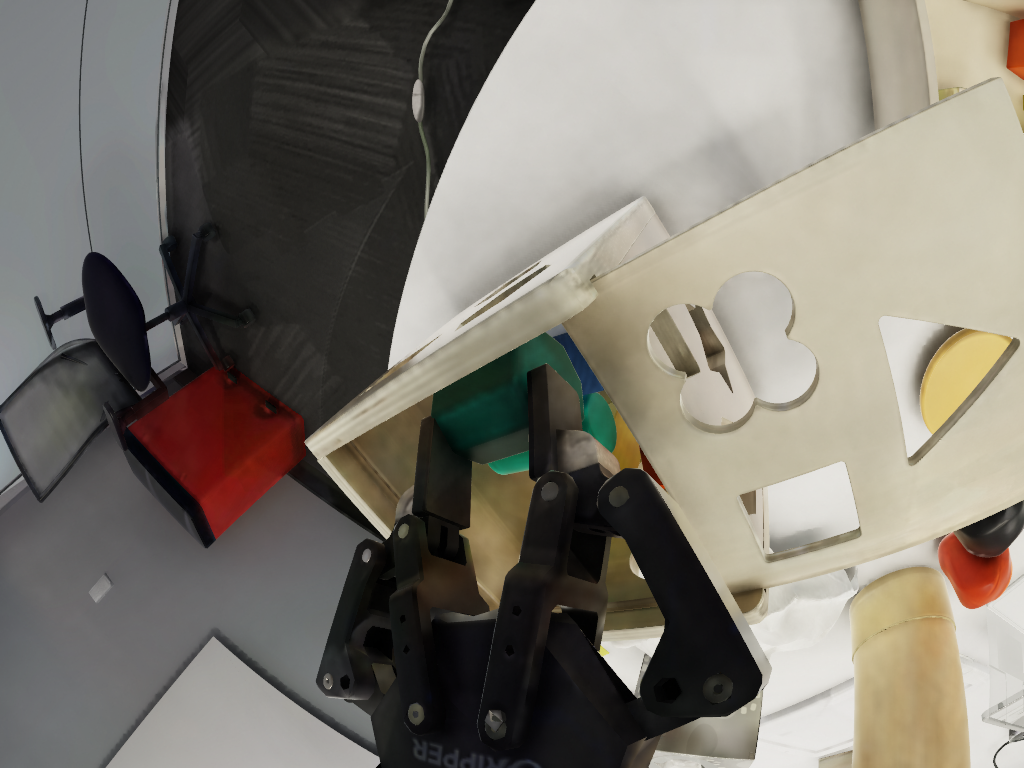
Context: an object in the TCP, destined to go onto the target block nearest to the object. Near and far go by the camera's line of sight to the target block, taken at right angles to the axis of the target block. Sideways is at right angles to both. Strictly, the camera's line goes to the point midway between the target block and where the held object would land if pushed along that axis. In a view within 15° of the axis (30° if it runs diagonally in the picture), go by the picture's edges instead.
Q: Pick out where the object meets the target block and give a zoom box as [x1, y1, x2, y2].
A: [460, 260, 660, 460]
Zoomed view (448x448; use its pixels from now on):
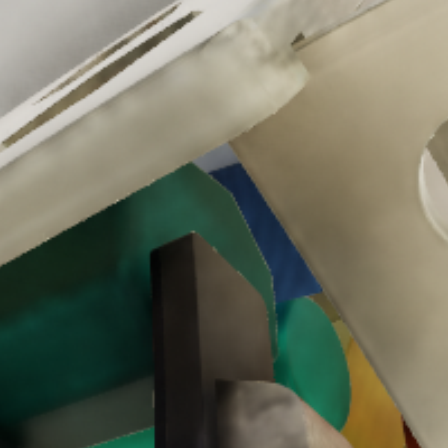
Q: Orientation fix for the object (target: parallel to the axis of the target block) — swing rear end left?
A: No
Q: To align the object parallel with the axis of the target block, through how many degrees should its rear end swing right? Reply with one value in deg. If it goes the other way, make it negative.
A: 10
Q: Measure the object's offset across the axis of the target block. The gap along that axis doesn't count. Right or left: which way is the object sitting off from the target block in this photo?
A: left
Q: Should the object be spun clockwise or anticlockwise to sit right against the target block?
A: clockwise
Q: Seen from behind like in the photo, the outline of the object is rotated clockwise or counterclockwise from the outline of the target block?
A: counterclockwise
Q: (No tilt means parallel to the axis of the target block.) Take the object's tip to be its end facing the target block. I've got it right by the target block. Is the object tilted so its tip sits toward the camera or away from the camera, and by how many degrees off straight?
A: Tip away from the camera, 6°
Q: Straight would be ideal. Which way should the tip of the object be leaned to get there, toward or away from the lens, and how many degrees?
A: Toward the lens, 6°
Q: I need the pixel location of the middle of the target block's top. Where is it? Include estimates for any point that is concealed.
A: (227, 244)
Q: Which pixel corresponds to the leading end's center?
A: (159, 273)
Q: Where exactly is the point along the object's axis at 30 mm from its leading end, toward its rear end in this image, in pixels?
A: (72, 336)
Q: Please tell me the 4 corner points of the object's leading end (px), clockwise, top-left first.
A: (53, 264), (228, 181), (278, 283), (99, 353)
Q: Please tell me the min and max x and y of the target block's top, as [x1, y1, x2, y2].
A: [129, 154, 326, 324]
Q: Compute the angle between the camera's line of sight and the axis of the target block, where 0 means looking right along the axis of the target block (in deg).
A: 34°
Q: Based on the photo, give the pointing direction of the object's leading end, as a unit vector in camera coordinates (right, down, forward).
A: [0.48, -0.32, 0.82]
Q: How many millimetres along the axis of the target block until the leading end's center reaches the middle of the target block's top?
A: 17.5 mm
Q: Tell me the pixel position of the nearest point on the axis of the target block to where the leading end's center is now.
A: (197, 291)
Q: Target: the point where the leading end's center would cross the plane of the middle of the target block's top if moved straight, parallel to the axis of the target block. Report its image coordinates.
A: (192, 228)
